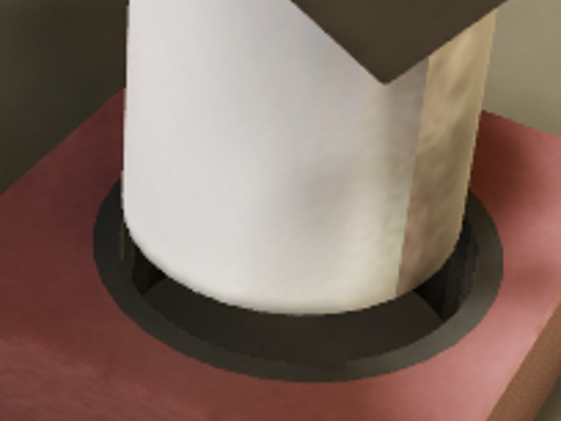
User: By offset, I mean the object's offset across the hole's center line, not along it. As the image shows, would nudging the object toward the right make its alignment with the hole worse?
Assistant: No
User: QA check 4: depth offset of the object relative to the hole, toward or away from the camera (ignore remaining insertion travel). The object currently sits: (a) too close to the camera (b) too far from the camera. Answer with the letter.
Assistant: b
